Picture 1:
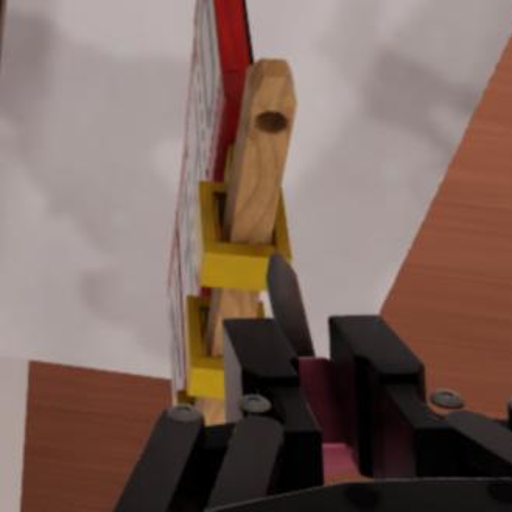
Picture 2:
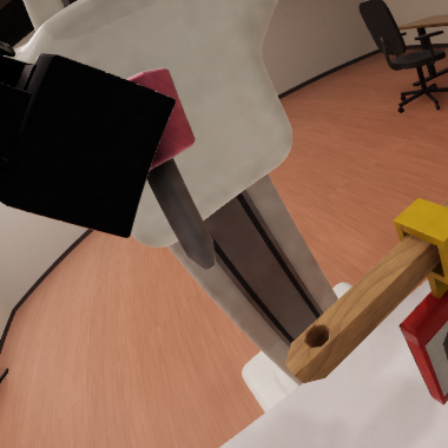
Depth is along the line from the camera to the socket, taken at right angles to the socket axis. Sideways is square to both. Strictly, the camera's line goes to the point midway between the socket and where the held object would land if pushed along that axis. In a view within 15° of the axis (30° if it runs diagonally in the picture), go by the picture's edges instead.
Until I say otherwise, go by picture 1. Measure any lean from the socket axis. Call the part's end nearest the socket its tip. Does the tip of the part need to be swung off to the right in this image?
Yes.
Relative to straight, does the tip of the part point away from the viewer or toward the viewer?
toward
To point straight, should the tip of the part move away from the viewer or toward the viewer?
away
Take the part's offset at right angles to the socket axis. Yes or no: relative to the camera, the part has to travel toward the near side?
No
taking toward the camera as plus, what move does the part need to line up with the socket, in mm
-9.1 mm
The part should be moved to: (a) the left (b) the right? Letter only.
b
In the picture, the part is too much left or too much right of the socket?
Too much left
